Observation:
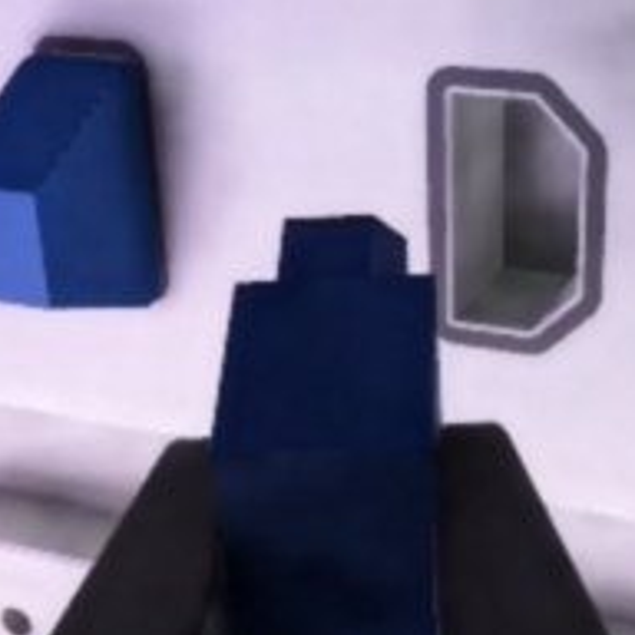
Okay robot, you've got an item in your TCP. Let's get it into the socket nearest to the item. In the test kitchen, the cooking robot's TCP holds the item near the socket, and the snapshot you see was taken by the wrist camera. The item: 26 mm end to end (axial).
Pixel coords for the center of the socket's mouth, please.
(514, 220)
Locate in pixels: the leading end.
(353, 318)
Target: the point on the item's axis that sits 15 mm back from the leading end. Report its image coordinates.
(343, 462)
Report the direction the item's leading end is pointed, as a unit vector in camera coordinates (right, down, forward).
[0.08, -0.69, 0.72]
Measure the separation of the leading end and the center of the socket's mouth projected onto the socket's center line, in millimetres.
20
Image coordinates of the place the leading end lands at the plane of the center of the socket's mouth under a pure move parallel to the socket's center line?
(457, 216)
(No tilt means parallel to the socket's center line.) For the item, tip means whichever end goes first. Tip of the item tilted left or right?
Left
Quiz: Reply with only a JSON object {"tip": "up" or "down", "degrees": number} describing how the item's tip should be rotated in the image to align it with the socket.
{"tip": "down", "degrees": 10}
